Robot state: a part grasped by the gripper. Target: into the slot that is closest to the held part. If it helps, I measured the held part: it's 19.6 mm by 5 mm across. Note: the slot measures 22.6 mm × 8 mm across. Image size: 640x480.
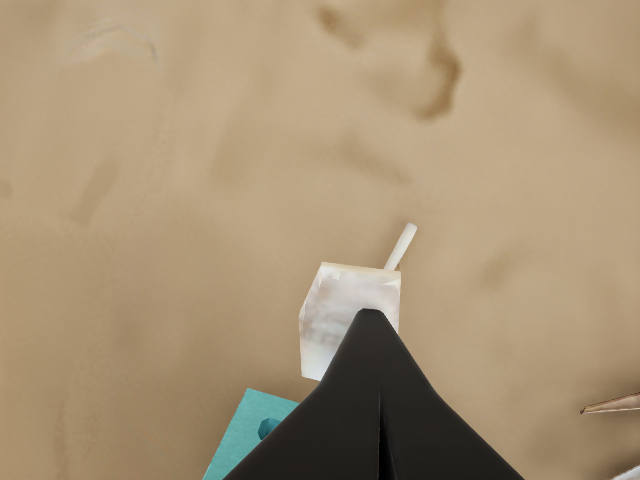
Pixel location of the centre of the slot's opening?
x=304, y=440
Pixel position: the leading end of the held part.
x=333, y=380
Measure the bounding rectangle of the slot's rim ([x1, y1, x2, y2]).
[254, 415, 352, 466]
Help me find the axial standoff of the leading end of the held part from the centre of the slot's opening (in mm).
26.8 mm
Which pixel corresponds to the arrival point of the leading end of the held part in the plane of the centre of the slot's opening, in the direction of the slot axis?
x=307, y=476
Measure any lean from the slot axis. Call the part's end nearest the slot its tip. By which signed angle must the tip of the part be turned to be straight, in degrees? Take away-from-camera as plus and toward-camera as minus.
-3°
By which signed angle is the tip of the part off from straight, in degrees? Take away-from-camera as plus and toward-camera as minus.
+3°
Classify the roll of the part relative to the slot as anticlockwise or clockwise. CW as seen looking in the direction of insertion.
Anticlockwise
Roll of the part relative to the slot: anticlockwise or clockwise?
Anticlockwise
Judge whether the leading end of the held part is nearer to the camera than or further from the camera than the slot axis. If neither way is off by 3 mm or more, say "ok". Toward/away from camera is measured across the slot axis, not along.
Nearer
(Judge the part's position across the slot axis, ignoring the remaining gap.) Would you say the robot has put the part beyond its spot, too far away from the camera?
No
